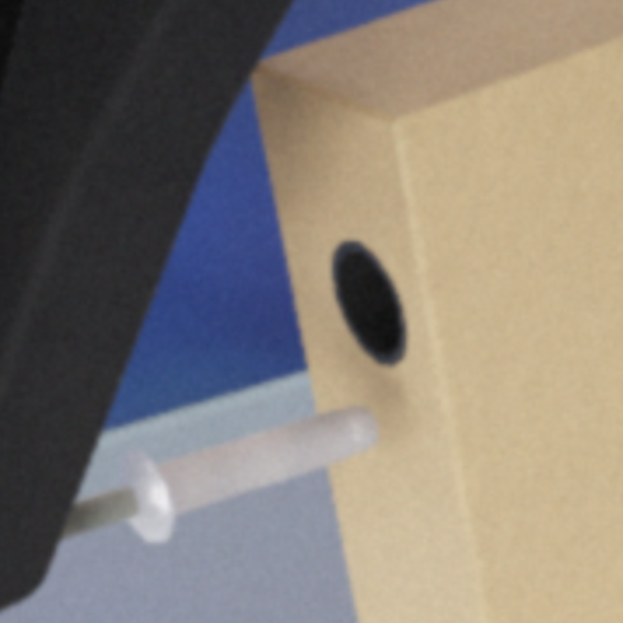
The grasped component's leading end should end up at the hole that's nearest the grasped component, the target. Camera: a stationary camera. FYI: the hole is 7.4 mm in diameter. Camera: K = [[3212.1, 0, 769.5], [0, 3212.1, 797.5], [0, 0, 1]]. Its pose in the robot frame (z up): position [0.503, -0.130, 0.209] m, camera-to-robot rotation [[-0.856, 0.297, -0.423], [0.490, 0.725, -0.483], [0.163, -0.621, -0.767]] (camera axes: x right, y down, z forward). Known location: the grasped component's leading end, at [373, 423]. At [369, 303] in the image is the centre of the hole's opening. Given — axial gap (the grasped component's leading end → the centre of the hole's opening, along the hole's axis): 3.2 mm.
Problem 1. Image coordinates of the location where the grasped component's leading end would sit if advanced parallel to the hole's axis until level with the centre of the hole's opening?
[414, 406]
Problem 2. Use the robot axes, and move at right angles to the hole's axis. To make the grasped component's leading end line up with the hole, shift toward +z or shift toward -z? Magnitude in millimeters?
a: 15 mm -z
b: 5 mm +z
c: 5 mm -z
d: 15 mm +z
b
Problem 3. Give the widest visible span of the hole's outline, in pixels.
111
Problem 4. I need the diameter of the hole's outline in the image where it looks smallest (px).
49
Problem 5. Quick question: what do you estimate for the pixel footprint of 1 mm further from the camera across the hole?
6.8
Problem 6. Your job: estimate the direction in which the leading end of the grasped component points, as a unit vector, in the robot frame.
[-0.98, -0.14, -0.11]
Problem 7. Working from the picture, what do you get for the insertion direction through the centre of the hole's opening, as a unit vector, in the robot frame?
[-0.99, -0.15, 0.00]
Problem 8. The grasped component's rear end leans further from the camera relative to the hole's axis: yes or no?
No
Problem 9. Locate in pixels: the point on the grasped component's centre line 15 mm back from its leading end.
[178, 485]
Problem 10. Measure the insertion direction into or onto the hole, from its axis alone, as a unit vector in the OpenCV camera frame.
[0.77, -0.41, 0.49]
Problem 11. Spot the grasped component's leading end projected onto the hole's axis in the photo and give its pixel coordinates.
[328, 319]
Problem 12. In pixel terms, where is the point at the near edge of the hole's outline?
[392, 293]
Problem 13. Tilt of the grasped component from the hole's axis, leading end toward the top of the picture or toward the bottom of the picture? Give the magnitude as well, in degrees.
5 deg down
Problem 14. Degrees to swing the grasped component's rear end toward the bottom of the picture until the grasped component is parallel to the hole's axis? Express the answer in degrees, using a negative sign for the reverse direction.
5
